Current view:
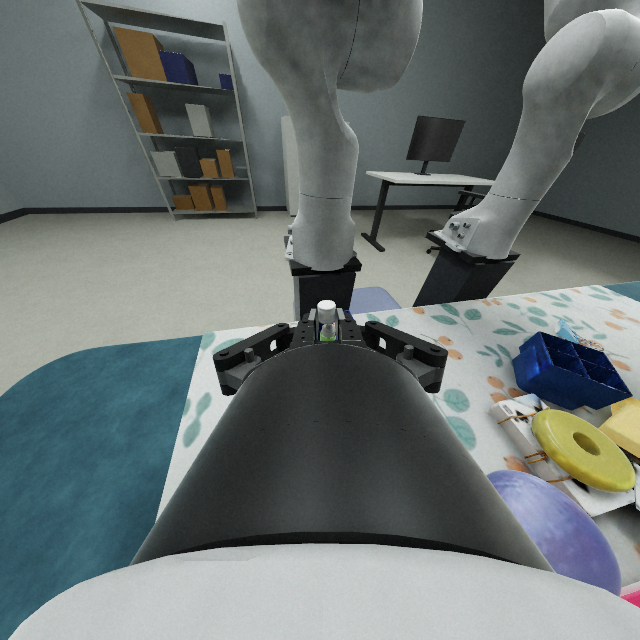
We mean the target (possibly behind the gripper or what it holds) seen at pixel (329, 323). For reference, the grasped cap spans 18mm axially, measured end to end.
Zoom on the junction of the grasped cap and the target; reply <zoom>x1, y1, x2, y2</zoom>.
<zoom>280, 260, 380, 360</zoom>
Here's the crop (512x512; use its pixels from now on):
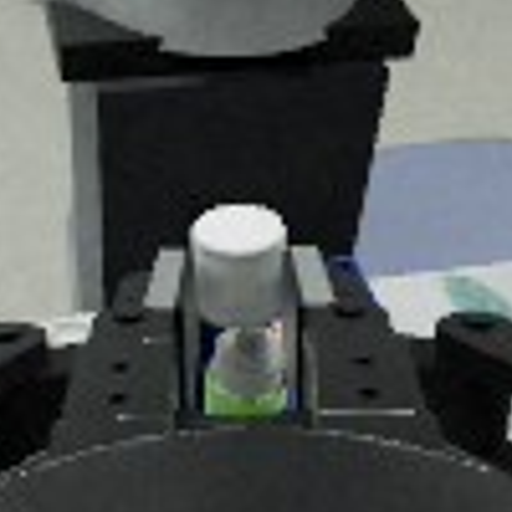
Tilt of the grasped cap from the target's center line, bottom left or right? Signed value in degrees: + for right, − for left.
6
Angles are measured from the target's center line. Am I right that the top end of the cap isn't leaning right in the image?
Yes
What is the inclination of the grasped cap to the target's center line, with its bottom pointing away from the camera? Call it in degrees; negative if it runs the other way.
-8
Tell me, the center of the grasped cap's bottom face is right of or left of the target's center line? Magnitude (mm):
left, 3 mm
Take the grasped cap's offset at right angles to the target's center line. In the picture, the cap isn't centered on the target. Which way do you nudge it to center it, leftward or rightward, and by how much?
Rightward, 3 mm
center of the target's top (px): (253, 327)
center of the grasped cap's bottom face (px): (239, 304)
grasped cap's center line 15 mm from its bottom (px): (238, 241)
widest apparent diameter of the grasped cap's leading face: 88 px
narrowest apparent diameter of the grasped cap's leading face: 50 px
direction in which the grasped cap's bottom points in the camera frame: [0.04, 0.82, 0.57]
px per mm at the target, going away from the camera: 3.3
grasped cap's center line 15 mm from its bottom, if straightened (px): (245, 247)
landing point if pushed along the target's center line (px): (236, 332)
